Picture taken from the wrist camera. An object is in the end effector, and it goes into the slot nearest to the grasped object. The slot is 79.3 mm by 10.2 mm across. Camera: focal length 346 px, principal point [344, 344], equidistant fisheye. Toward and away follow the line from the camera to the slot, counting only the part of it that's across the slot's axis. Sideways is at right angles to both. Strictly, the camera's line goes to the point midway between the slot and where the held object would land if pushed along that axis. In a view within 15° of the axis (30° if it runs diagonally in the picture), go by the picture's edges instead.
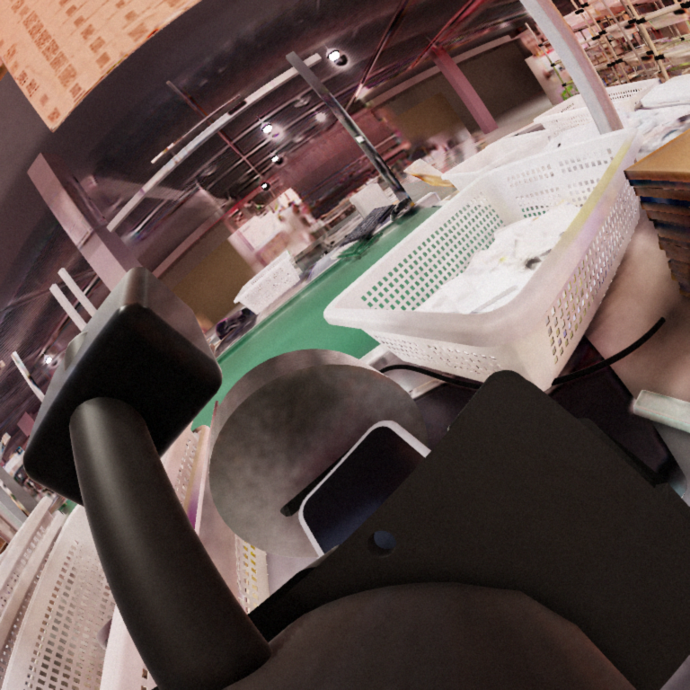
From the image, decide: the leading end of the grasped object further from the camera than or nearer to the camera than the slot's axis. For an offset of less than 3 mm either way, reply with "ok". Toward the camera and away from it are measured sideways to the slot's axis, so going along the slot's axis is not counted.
Nearer
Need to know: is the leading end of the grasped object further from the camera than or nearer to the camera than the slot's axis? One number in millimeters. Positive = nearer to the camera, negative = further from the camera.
15.8
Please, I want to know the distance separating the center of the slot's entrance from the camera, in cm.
22.6 cm
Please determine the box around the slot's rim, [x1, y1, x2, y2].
[280, 432, 375, 516]
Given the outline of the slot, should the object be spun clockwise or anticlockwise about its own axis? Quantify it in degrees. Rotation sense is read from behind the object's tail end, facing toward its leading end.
5.8° clockwise
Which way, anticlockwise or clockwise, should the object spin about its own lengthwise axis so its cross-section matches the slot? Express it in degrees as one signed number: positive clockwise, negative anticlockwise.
5.8
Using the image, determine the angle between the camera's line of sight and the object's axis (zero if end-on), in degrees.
45.7
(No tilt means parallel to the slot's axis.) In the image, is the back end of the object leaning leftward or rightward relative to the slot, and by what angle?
Rightward, 4.2°
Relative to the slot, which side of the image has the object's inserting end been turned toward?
Left
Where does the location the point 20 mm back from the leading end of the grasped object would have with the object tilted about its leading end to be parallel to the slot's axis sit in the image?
[352, 483]
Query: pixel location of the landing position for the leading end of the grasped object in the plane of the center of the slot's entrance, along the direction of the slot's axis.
[331, 451]
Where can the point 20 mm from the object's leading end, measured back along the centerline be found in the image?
[357, 486]
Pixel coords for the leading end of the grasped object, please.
[340, 465]
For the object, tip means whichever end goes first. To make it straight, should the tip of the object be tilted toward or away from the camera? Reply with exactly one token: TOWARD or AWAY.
AWAY
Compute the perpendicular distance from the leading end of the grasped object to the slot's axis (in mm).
18.8
